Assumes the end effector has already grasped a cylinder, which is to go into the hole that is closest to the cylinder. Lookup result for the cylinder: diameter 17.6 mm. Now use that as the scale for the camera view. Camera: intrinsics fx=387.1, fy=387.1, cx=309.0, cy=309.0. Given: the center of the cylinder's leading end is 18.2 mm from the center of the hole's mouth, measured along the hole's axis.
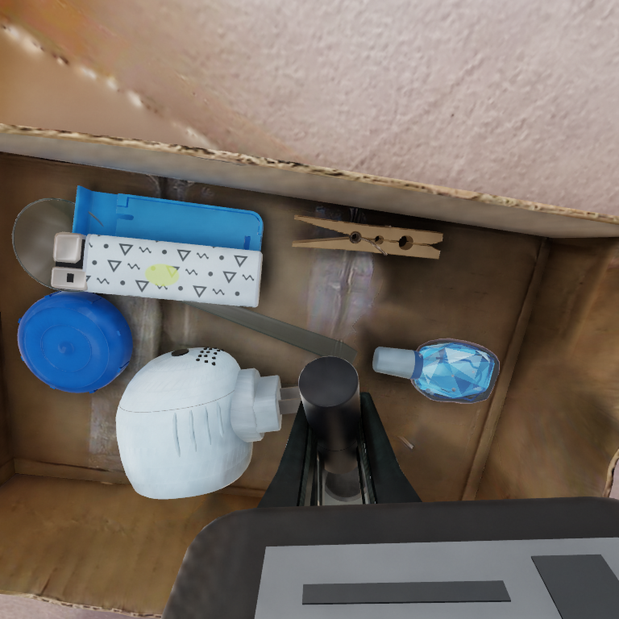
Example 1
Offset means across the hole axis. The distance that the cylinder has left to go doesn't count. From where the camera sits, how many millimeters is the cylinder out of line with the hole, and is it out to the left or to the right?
1.3 mm, to the left
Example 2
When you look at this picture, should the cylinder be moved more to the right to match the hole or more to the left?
right
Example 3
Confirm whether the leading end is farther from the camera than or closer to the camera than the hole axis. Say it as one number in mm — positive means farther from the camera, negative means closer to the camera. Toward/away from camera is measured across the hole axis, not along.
1.9
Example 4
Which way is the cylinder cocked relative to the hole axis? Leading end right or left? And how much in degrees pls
Right, 0.2°
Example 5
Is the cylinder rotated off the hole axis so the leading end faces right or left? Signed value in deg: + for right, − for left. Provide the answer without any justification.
0.2
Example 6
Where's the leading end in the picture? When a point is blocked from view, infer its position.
(339, 451)
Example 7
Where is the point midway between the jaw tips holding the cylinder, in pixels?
(334, 406)
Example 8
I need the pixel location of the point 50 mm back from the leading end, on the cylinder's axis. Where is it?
(328, 381)
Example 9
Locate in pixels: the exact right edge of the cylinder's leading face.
(362, 448)
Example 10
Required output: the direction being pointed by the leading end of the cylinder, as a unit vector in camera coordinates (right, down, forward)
[0.12, 0.68, 0.73]
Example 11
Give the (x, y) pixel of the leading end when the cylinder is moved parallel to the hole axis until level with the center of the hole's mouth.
(341, 469)
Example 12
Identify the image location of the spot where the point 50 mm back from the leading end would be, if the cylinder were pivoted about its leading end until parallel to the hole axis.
(328, 379)
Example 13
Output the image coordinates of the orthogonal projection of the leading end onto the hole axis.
(343, 455)
